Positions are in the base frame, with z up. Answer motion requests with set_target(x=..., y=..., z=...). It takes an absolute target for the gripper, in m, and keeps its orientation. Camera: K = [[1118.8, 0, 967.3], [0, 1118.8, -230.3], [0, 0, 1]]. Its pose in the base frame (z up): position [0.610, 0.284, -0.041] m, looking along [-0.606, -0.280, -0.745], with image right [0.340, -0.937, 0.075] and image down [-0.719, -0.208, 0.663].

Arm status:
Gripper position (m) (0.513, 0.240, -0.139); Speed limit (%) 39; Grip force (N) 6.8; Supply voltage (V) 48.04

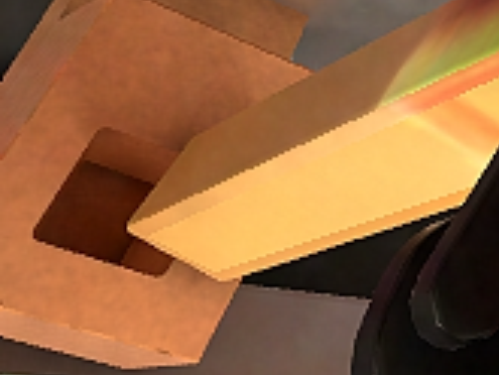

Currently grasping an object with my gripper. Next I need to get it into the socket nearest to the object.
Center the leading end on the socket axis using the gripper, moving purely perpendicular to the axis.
set_target(x=0.520, y=0.252, z=-0.136)
